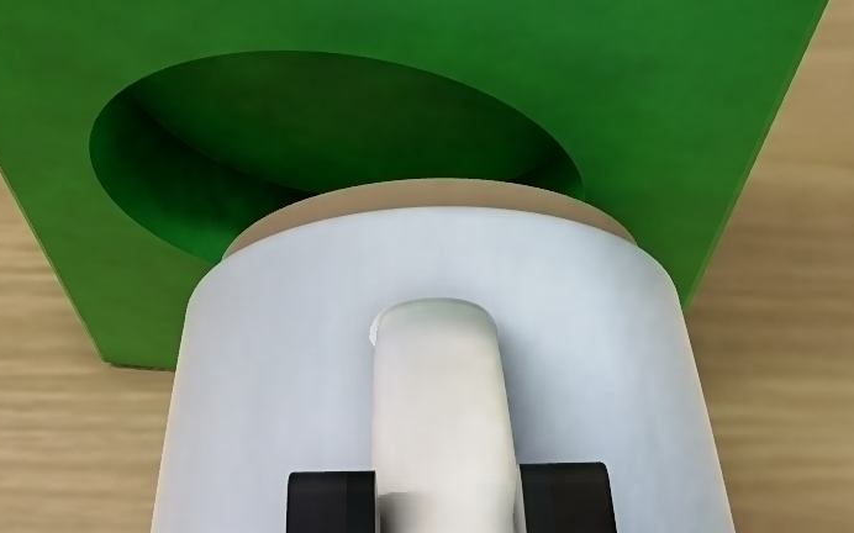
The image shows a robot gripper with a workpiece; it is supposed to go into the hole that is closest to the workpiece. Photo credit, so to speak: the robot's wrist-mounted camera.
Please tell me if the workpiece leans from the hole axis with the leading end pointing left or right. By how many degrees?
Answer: 7° left

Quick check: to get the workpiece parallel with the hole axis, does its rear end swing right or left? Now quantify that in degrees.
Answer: 7° left

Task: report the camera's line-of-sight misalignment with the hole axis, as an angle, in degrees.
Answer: 62

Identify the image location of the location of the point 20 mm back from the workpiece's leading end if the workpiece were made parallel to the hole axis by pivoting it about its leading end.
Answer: (418, 392)

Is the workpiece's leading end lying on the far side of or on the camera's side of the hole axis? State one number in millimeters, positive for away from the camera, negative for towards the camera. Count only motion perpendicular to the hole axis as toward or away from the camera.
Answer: 5

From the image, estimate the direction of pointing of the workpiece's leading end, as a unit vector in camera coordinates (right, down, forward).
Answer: [-0.01, -0.86, 0.51]

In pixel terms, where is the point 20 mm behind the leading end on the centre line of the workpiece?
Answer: (433, 393)

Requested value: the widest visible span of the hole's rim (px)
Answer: 499

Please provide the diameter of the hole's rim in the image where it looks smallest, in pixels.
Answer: 237

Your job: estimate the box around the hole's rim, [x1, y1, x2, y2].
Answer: [89, 51, 583, 296]

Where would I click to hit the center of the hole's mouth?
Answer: (335, 192)

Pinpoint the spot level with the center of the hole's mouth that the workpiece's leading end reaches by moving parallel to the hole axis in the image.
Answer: (434, 217)
